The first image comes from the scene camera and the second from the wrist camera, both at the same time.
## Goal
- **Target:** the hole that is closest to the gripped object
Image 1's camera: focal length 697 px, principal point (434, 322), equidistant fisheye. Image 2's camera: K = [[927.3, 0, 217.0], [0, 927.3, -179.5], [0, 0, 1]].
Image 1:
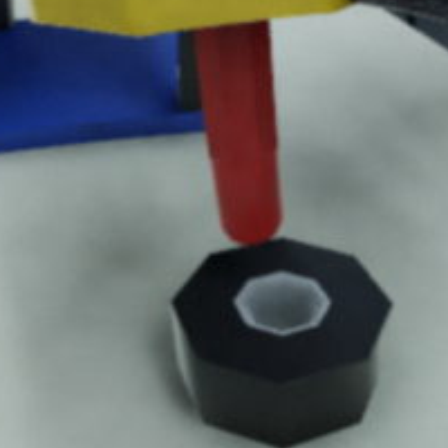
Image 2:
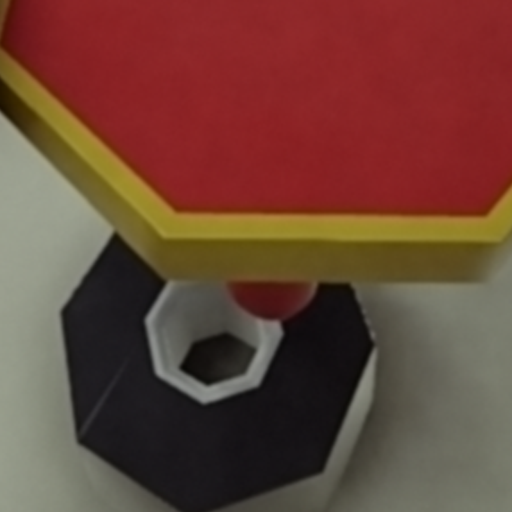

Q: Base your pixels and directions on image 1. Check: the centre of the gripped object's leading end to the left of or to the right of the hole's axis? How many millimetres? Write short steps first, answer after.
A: Lower end at (252, 230), hole at (282, 301)
Gap along the axis ≈ 14.0 mm
Pushed straight in, it lands at (252, 283)
Its miss has a component of 29.2 px to the left
Scale that way ≈ 4.66 px/mm
Offset = 29.2 / 4.66 = 6.3 mm
Answer: Left, 6.3 mm

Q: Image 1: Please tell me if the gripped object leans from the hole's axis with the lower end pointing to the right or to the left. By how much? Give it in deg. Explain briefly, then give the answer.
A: Lower end at (252, 230)
30 mm back along its center line: (237, 94)
If it were straight, that would be at (255, 94)
The difference has a component of 18.4 px to the left
At about 5.49 px/mm, that's 18.4 / 5.49 = 3.4 mm
Its tail end leans asin(3.4 / 30) = 7° that way, so its lower end points to the right
Answer: Right, 7 deg

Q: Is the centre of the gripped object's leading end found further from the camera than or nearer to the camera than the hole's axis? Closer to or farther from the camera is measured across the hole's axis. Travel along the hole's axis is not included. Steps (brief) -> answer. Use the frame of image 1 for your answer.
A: Image 1: lower end at (252, 230), hole at (282, 301)
Image 2: lower end at (269, 283), hole at (213, 326)
Let g be the gap along the axis, d the offset away from image 1's camera, and s the offset to the right in image 1
s ≈ -6.3 mm
In image 1 it looks 14.4 mm out along the axis: 0.76 g + 0.65 d + 0.02 s = 14.4
In image 2 it looks 3.9 mm out along the axis: 0.42 g - 0.79 d - 0.45 s = 3.9
Solving: g = 13.9 mm, d = 6.1 mm
Answer: Further
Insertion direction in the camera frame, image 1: [-0.16, 0.74, 0.65]
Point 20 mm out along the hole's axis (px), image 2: (203, 257)
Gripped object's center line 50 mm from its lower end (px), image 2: (295, 24)
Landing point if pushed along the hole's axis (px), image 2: (272, 330)

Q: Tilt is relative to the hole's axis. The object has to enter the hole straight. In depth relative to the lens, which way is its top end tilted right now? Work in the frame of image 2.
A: Away from the lens
